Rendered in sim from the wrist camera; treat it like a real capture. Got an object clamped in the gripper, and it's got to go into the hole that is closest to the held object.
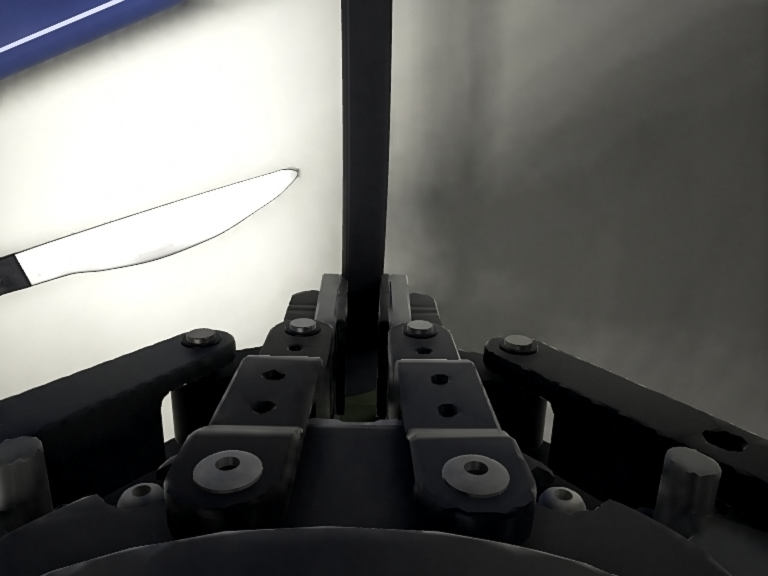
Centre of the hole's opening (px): (365, 413)
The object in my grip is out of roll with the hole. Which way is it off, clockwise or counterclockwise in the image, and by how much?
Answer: Counterclockwise, by 25°.
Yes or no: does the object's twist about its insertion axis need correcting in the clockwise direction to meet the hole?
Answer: Yes
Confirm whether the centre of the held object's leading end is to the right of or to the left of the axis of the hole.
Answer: Left
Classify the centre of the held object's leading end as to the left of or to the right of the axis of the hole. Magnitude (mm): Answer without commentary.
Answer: 2.1 mm left
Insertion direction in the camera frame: [-0.03, 0.94, 0.35]
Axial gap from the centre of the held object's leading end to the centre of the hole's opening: 1.6 mm
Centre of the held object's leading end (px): (357, 394)
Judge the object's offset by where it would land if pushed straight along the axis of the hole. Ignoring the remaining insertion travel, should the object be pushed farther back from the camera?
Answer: No.
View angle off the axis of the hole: 58°
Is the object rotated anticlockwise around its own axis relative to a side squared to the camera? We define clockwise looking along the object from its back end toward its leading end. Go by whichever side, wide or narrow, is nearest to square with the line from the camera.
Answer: Yes
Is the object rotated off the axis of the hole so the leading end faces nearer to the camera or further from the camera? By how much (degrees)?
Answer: 1° further
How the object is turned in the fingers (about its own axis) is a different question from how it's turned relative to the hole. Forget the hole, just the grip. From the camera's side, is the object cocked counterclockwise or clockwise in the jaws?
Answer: counterclockwise
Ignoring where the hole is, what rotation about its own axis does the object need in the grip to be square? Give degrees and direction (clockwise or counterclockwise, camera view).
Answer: 26° clockwise
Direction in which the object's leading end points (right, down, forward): [-0.03, 0.93, 0.36]
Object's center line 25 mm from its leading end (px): (359, 310)
